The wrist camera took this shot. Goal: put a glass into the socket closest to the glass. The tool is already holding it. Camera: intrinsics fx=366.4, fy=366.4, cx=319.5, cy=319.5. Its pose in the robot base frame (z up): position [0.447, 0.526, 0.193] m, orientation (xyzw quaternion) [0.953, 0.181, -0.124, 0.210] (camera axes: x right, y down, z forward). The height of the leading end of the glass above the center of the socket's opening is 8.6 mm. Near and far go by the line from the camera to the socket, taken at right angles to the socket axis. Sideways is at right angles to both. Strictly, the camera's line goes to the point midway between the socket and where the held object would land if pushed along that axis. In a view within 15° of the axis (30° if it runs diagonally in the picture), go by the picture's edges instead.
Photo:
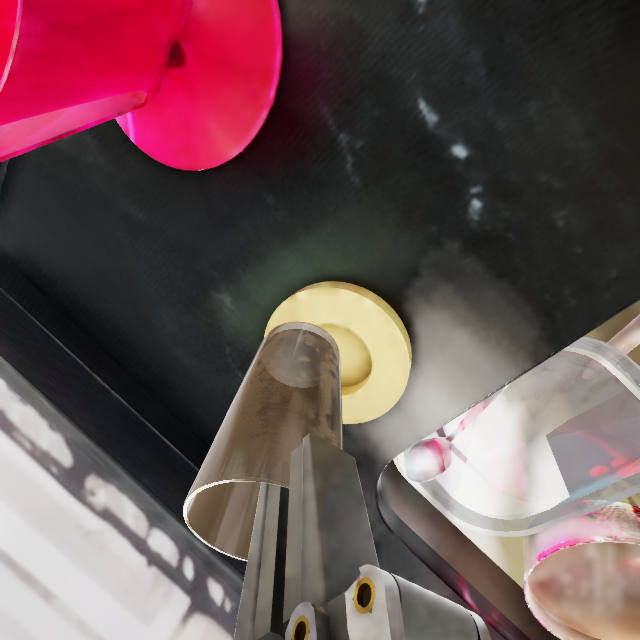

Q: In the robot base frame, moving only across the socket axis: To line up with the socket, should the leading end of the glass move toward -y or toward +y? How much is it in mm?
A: -y, 0.8 mm

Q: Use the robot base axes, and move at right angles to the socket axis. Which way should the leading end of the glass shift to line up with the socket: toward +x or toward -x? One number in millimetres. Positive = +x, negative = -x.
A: 19.8

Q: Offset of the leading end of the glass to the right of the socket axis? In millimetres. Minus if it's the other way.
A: -19.5

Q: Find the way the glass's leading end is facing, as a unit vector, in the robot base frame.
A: [-0.27, 0.12, -0.96]

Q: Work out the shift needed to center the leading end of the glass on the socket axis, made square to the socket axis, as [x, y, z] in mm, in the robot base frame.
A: [19.8, -0.8, 0.0]

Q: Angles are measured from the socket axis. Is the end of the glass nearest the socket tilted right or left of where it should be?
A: left

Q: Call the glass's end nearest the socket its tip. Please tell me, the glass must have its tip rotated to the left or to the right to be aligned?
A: To the right.

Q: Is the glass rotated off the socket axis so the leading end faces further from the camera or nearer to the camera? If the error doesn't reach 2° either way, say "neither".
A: Nearer

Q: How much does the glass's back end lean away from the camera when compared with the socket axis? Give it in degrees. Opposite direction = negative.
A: 3

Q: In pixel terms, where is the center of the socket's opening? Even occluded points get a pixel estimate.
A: (331, 360)

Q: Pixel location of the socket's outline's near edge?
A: (353, 331)

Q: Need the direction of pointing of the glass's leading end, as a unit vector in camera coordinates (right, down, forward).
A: [0.09, -0.55, 0.83]

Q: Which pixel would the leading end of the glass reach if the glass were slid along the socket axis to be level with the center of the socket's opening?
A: (305, 347)

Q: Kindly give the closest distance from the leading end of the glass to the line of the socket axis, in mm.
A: 19.8 mm
